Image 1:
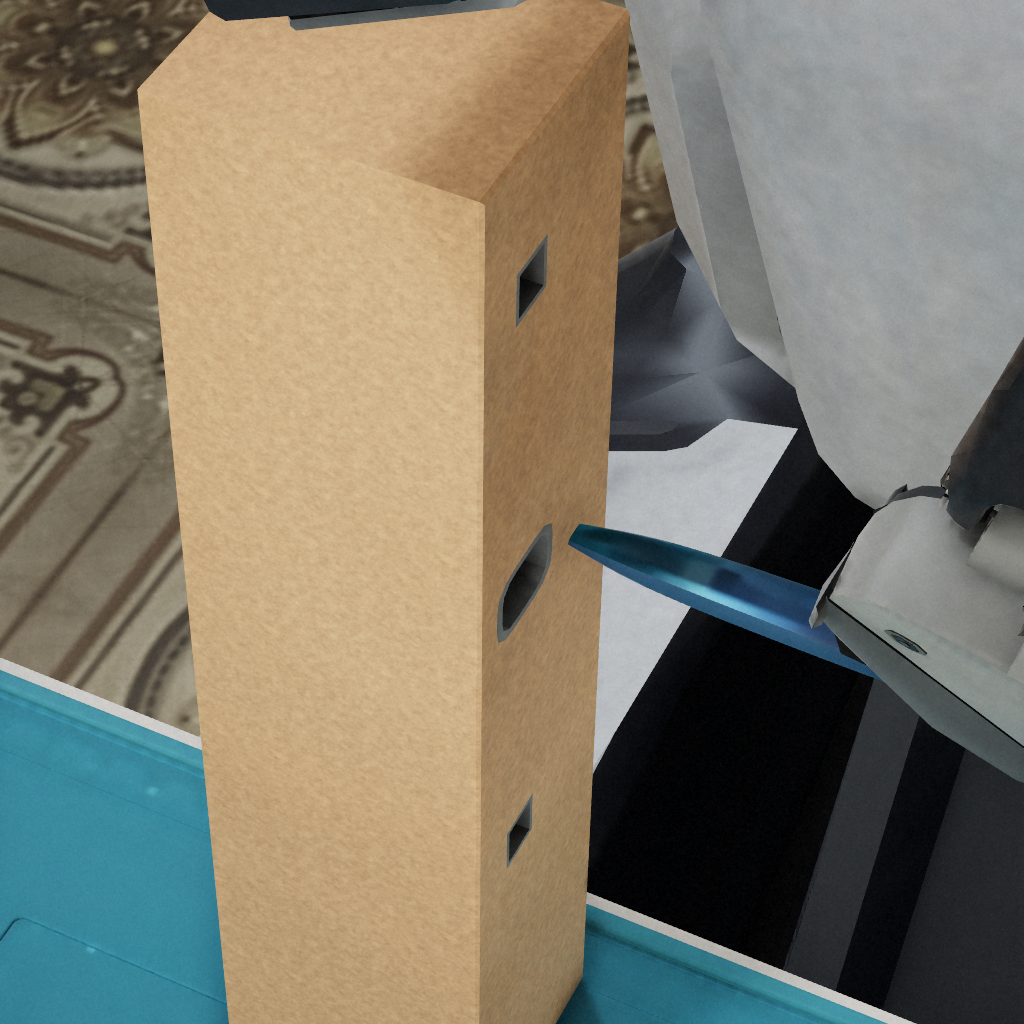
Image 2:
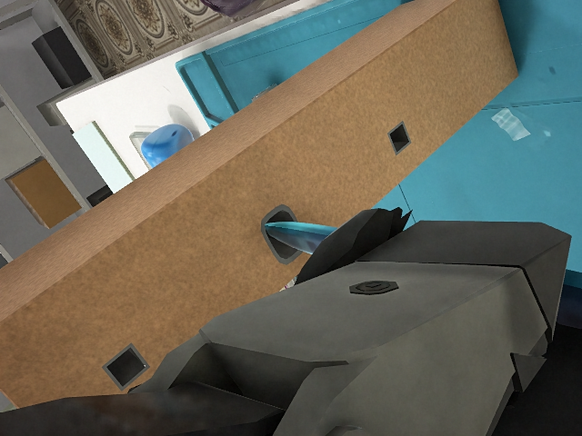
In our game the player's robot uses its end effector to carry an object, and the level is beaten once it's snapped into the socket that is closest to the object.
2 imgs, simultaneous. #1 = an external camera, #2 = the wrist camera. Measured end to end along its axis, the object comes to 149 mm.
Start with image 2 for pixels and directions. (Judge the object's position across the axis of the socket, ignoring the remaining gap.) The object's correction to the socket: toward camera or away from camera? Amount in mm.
Away from camera, 7.7 mm.

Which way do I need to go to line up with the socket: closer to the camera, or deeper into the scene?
Deeper into the scene.
